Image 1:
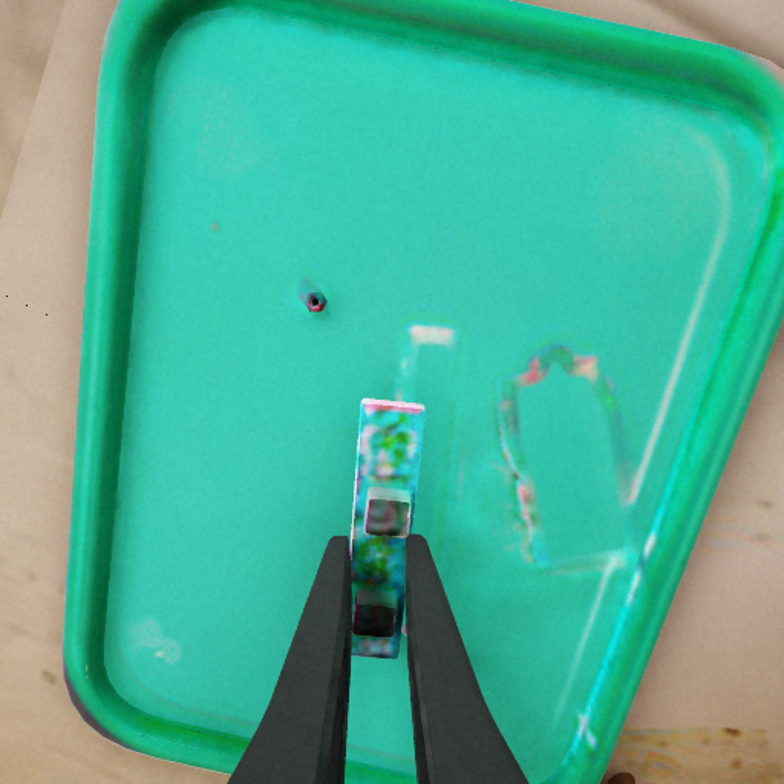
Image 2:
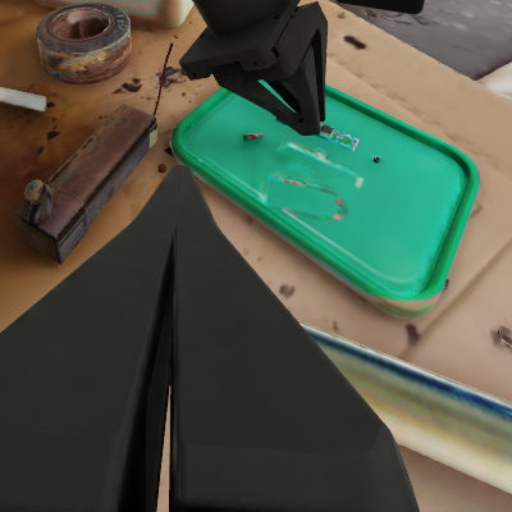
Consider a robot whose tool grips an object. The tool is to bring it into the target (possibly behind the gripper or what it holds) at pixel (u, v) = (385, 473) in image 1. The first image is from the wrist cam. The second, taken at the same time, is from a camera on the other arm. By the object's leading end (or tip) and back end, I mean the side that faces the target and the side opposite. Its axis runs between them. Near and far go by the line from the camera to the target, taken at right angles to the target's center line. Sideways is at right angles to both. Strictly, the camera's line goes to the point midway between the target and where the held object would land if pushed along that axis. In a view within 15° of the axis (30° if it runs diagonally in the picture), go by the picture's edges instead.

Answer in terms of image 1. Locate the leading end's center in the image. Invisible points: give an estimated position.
(381, 536)
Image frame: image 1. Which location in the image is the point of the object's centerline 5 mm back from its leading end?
(381, 552)
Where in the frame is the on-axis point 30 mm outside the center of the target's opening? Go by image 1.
(373, 541)
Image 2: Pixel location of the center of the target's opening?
(320, 150)
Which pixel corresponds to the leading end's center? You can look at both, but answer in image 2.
(315, 130)
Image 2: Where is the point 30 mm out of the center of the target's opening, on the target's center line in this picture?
(328, 120)
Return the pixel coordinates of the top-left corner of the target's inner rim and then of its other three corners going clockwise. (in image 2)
(169, 138), (264, 58), (476, 162), (418, 311)
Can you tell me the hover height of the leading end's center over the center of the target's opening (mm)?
17.1 mm
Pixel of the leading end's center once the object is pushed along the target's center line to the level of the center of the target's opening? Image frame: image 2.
(311, 146)
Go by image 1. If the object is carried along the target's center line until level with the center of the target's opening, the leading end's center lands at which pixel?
(387, 499)
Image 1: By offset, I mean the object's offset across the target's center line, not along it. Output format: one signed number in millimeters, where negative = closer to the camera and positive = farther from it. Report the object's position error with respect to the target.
6.3
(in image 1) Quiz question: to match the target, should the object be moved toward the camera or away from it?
Toward it
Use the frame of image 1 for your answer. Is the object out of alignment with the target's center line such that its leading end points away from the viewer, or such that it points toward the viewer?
toward
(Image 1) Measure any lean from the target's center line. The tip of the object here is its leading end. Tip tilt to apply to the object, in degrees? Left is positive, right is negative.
-5.4°
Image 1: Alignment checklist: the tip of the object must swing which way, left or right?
right
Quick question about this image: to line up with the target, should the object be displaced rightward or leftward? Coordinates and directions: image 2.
It should be displaced rightward.
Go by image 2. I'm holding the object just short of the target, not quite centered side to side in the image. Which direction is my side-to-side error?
Leftward.
